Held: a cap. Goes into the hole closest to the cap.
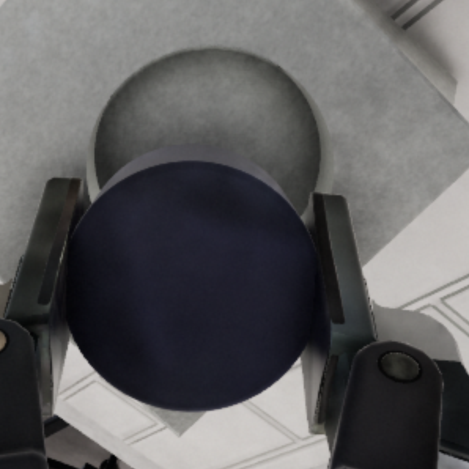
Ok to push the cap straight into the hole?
No. Tilt the cap's back end 3° down in the image, pivoting on its leading end. Move the cap 3.5 mm right and 15.5 mm up in the image. Then slide it straight in.
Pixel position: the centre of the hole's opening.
[210, 172]
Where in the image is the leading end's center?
[191, 251]
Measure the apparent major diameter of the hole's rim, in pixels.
248 px
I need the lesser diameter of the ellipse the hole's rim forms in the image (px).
241 px
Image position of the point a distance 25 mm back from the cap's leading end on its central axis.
[190, 287]
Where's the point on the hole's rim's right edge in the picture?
[334, 172]
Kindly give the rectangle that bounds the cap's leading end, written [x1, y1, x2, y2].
[83, 143, 300, 354]
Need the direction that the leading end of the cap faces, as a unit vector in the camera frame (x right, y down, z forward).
[0.02, -0.19, 0.98]
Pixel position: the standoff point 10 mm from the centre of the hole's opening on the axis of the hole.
[212, 183]
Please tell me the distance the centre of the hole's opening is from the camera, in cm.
15.7 cm
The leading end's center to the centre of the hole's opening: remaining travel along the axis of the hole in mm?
Hard to tell when looking along the axis: probably 0 to 9 mm. A side view would help.
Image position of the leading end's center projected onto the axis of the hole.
[210, 173]
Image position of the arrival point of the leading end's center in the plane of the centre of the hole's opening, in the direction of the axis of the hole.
[191, 249]
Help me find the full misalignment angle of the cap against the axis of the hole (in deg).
3°
